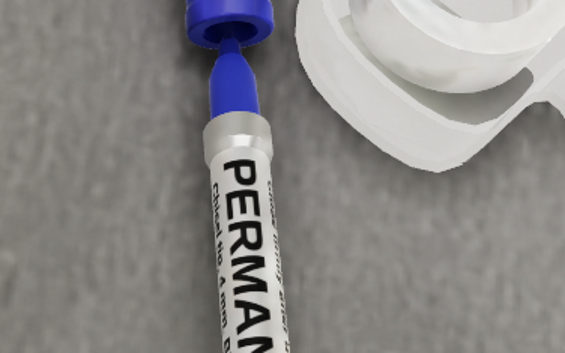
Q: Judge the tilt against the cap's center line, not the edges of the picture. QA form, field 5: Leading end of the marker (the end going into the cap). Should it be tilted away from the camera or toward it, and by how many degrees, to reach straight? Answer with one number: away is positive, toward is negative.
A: -20°

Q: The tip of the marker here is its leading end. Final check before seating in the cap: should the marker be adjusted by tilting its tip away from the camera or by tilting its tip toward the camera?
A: It should be adjusted by tilting its tip 20° toward the camera.
